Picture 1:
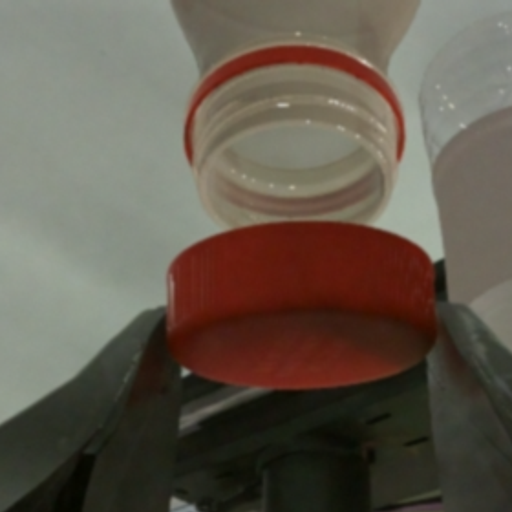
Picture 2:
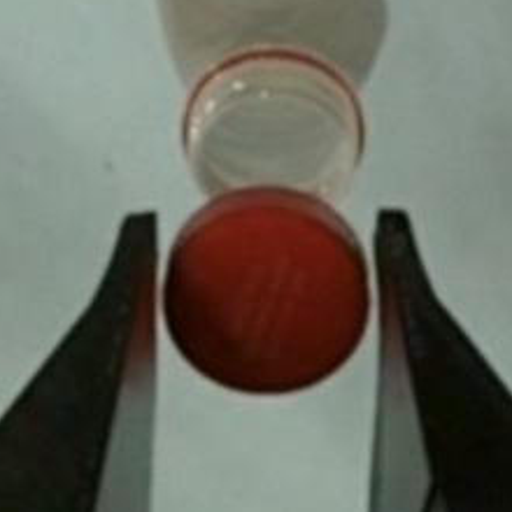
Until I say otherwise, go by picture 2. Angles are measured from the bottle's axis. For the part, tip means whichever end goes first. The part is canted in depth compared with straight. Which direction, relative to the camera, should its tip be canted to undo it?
Toward the camera

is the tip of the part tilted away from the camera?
yes

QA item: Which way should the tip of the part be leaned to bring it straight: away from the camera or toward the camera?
The tip should be leaned 13.5° toward the camera.

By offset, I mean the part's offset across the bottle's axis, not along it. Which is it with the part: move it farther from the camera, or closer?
Move it closer to the camera, 10.1 mm.

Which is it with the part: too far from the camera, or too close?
Too far from the camera, 10.1 mm.

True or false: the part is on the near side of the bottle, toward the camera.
False

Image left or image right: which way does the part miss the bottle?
Image left
